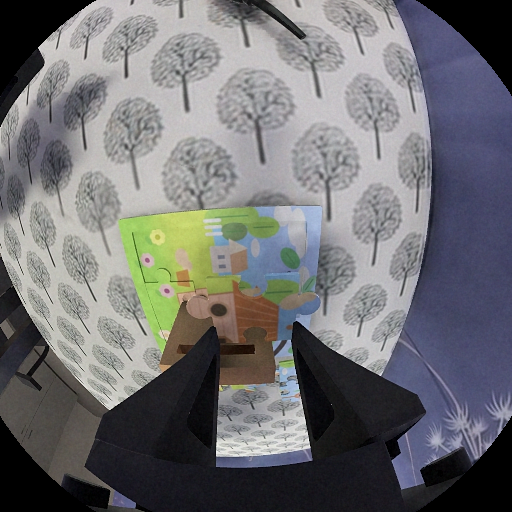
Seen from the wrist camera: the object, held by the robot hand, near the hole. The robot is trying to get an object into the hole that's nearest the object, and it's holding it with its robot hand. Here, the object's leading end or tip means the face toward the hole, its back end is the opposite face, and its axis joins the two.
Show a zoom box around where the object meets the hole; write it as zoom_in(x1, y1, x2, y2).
zoom_in(100, 160, 400, 460)
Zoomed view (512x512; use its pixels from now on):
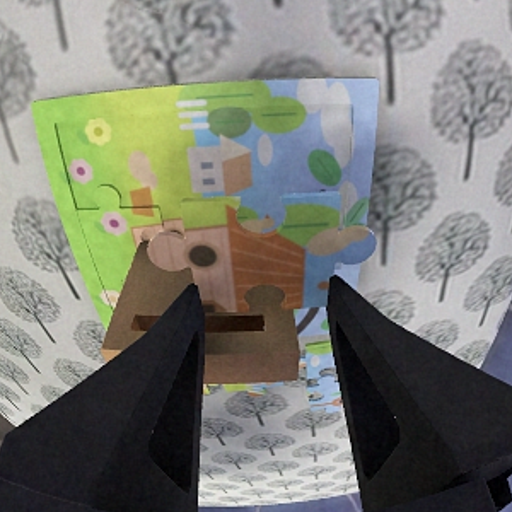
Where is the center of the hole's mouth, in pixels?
[196, 324]
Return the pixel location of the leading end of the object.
[265, 309]
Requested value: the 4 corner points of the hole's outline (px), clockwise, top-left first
[134, 314], [263, 314], [265, 330], [130, 330]
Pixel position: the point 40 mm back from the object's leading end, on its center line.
[263, 204]
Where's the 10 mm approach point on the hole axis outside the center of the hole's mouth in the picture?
[192, 305]
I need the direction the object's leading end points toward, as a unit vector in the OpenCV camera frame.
[0.01, 0.91, 0.41]
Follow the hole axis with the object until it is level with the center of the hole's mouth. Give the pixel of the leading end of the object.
[265, 329]
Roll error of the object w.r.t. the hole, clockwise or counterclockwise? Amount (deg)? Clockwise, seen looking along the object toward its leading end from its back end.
clockwise, 1 degree
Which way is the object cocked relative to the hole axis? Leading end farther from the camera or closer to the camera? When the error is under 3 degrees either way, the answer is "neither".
neither
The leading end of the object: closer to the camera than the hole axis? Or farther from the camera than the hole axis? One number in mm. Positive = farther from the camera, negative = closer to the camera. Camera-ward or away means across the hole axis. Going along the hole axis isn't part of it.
-5.7
